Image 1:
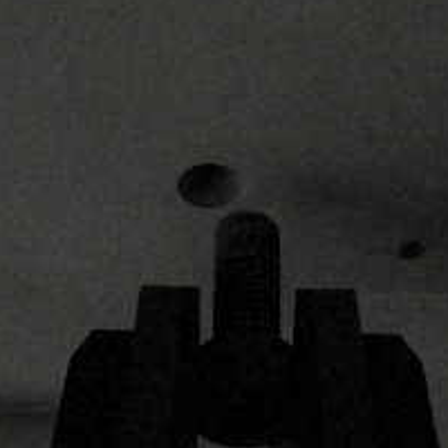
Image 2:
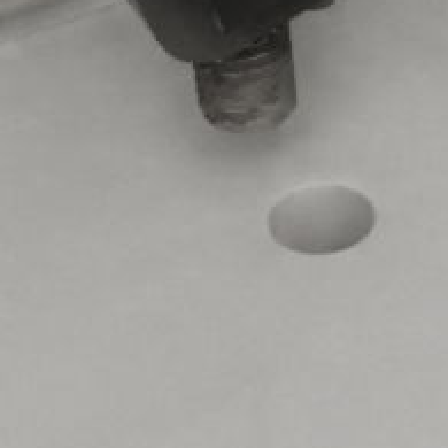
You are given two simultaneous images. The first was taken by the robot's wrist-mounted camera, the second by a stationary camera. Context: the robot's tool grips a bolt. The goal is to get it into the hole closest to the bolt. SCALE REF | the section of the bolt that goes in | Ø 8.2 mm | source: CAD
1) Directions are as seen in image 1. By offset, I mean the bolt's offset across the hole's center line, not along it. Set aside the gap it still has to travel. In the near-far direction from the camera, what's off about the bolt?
It's too near the camera.
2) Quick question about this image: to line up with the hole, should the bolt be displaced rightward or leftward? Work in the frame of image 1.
It should be displaced leftward.
